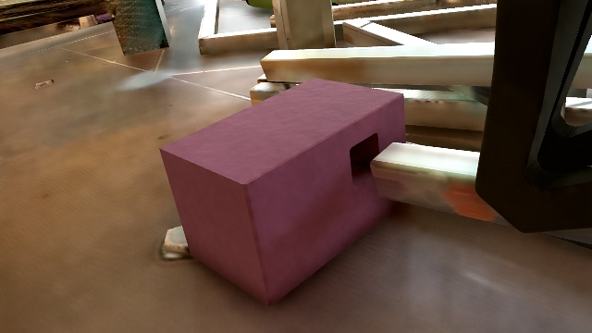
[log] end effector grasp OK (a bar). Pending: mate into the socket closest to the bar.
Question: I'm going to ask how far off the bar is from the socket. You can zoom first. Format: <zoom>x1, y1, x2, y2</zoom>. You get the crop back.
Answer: <zoom>310, 110, 480, 280</zoom>
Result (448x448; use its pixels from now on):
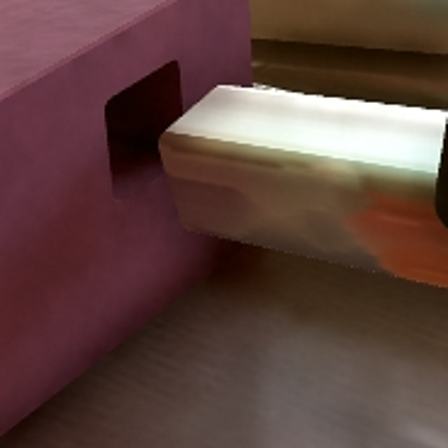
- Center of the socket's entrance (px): [146, 131]
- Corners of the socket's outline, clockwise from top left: [103, 102], [178, 56], [186, 157], [114, 206]
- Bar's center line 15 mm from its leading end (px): [324, 177]
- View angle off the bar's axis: 53°
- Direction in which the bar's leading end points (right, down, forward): [-0.66, -0.13, 0.74]
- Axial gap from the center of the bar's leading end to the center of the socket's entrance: 0.64 cm
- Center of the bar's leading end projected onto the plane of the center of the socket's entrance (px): [156, 142]
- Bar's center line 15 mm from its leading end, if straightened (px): [326, 195]
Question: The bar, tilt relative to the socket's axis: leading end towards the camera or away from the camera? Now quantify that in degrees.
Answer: 5° away
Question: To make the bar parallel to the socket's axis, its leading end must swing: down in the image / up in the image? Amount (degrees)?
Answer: 6° up
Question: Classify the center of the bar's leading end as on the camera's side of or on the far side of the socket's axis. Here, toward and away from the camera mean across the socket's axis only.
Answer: Far side
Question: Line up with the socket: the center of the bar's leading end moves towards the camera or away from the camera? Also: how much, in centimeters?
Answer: 0.25 cm towards
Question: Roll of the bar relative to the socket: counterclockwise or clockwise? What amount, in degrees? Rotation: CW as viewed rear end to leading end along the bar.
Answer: 7° counterclockwise
